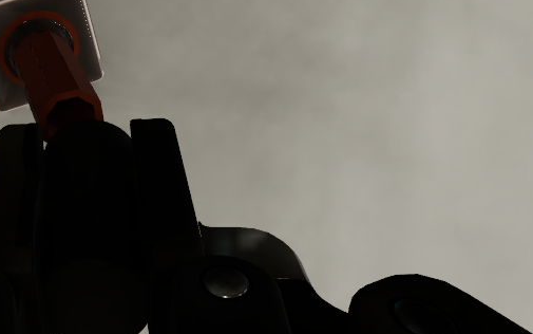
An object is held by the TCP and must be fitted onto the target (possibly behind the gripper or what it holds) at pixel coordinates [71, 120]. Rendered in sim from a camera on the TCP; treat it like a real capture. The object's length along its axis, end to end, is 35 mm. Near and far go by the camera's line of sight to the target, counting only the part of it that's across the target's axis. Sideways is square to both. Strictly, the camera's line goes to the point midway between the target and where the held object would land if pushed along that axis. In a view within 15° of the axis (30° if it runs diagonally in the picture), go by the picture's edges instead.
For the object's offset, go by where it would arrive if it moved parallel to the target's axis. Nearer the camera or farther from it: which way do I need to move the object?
Nearer the camera.

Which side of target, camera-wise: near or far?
Far.

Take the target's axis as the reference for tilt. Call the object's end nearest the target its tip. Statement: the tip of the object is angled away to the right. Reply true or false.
true
